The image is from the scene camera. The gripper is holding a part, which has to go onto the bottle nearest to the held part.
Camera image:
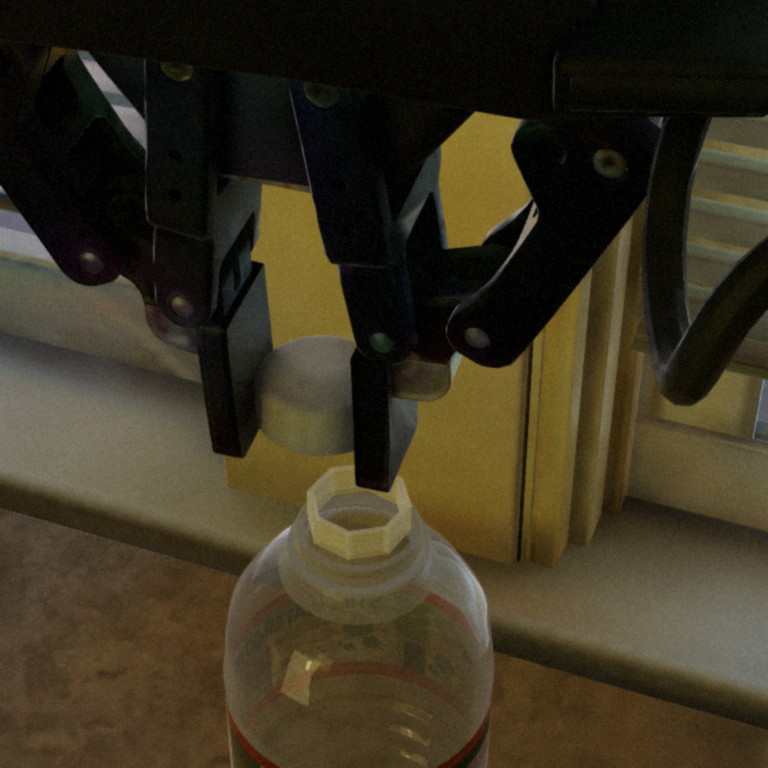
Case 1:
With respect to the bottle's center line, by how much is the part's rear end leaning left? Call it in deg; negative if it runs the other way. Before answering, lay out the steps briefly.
Bottom at [322, 412]
10 mm back along its center line: [321, 375]
If it were straight, that would be at [321, 375]
The difference has a component of 0.1 px right
At about 4.83 px/mm, that's 0.1 / 4.83 = 0.0 mm
Its rear end leans asin(0.0 / 10) = 0° that way
Final answer: 0

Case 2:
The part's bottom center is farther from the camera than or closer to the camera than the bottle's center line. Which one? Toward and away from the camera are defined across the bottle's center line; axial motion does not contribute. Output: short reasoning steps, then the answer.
Bottom at [322, 412], bottle at [358, 498]
Gap along the axis ≈ 19.2 mm
Pushed straight on, it lands at [323, 478]
Its miss has a component of 20.4 px farther from the camera
Scale that way ≈ 3.2 px/mm
Offset = 20.4 / 3.2 = 6.4 mm
Final answer: farther
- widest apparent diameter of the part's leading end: 134 px
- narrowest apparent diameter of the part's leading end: 87 px
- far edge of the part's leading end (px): [322, 369]
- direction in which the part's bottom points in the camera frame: [-0.01, 0.77, 0.64]
